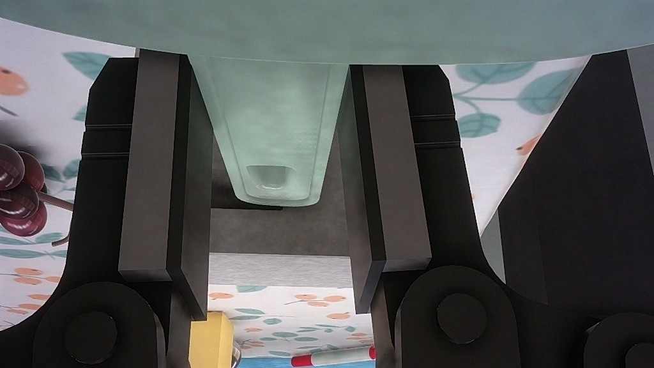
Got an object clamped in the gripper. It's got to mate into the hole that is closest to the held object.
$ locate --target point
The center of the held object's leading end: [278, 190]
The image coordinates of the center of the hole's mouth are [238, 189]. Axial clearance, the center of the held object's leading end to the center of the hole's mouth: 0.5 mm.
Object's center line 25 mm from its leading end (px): [279, 156]
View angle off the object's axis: 15.2°
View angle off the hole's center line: 23.0°
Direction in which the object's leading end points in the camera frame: [-0.08, 0.27, 0.96]
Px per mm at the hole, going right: 4.3
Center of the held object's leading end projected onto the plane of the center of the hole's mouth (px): [278, 190]
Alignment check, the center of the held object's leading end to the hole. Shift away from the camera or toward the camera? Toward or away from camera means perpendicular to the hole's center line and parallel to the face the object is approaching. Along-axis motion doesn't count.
Away
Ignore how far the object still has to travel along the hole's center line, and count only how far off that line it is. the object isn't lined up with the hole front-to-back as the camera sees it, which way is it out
forward, toward the camera
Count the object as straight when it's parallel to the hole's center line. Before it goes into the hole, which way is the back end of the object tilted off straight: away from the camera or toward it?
The back end is tilted 7.5° toward the camera.
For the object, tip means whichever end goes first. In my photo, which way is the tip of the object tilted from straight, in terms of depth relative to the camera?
Away from the camera
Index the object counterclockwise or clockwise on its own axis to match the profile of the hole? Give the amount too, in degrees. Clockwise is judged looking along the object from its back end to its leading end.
1.1° counterclockwise
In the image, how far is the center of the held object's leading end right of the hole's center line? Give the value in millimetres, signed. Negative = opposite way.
9
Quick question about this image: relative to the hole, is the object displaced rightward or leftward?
It's displaced rightward.
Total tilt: 7.5°
